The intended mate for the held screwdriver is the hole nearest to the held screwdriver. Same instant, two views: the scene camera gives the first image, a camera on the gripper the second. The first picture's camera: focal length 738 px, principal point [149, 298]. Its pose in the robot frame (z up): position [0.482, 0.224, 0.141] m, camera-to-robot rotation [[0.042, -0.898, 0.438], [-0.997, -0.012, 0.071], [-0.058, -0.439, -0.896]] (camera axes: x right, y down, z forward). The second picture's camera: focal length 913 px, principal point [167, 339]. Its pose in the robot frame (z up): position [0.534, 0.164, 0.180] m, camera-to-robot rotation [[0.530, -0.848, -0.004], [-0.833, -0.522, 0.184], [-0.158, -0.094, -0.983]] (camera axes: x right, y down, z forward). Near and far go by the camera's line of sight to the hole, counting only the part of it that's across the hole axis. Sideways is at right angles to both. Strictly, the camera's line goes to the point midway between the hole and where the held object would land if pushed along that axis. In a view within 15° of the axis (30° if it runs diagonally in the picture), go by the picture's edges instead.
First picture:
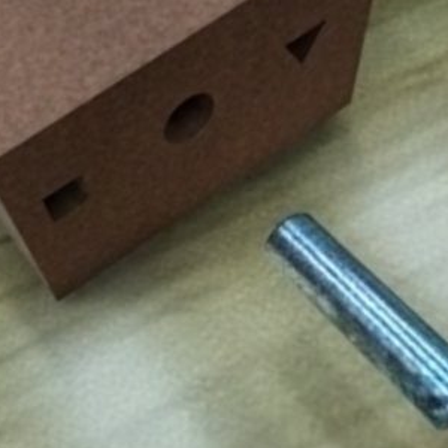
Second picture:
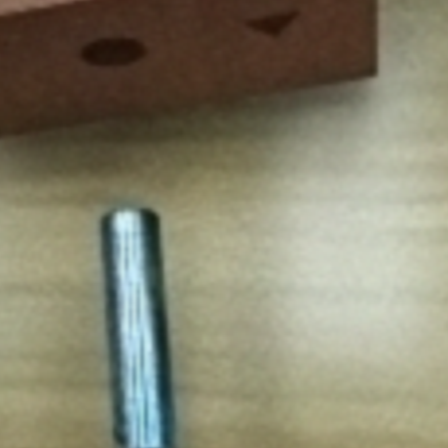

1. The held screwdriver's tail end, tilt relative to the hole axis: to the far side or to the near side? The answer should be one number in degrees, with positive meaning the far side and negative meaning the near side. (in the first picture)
-4.3
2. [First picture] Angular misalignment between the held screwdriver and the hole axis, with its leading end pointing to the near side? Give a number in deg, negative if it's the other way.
-4.3
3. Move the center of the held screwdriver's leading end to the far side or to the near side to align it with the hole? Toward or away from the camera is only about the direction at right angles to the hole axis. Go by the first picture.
Near side
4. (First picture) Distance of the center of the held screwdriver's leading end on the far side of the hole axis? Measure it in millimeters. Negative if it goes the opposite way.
3
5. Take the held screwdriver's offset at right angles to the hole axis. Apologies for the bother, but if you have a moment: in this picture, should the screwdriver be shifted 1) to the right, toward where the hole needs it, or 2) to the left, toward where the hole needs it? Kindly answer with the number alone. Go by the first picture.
1
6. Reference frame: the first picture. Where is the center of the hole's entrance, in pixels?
[189, 119]
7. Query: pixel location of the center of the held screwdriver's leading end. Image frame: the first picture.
[285, 234]
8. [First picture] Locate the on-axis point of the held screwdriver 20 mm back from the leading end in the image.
[368, 314]
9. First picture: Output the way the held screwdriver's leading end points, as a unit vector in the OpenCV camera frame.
[-0.57, -0.68, 0.47]
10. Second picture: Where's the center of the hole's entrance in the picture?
[113, 52]
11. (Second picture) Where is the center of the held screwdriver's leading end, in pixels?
[129, 217]
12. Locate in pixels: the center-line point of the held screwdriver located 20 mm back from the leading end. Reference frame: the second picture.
[137, 331]
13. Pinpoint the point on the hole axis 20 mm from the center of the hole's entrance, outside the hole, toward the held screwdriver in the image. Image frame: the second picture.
[122, 165]
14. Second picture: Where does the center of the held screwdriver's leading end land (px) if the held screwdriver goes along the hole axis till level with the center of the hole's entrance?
[116, 60]
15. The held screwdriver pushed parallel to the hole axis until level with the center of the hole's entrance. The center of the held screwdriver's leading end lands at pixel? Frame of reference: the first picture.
[188, 130]
